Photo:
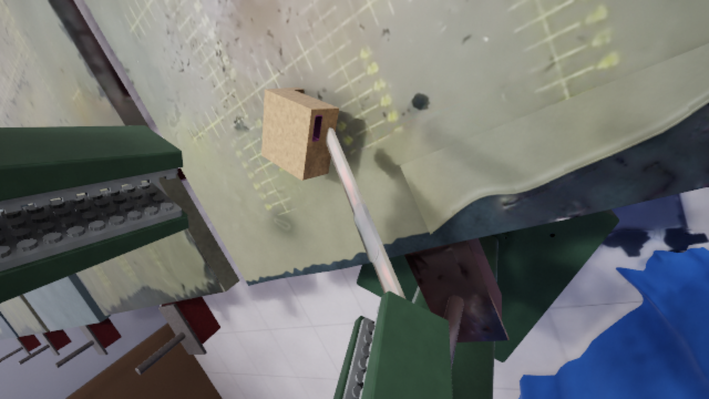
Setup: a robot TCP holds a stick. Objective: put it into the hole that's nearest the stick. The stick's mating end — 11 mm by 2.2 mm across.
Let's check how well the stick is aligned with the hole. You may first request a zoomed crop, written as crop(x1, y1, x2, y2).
crop(300, 80, 420, 200)
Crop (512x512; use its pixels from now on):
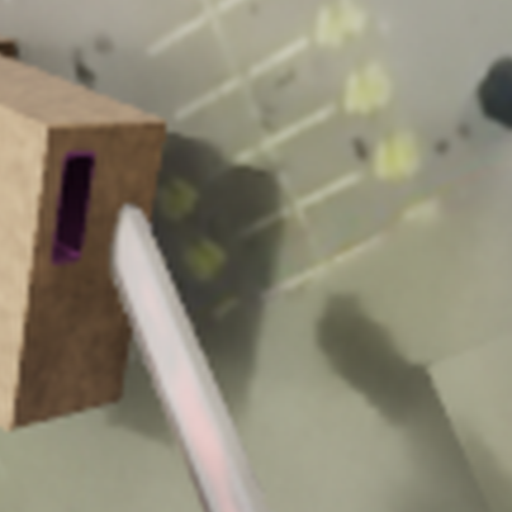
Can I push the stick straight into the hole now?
No. Swing the stick's tail end 28° up in the image and 16° away from the camera, pivoting on its leading end. Roll it 9° clockwise, as seen from its tail end. Then push it straight in.
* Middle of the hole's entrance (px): [73, 208]
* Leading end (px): [120, 228]
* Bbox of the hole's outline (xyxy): [52, 155, 94, 259]
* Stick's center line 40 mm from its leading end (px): [213, 456]
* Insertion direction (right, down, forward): [-0.74, -0.44, 0.50]
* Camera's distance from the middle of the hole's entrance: 17.4 cm
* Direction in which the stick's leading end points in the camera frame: [-0.31, -0.77, 0.56]
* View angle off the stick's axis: 42°
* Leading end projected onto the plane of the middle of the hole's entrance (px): [73, 206]
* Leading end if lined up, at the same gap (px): [120, 230]
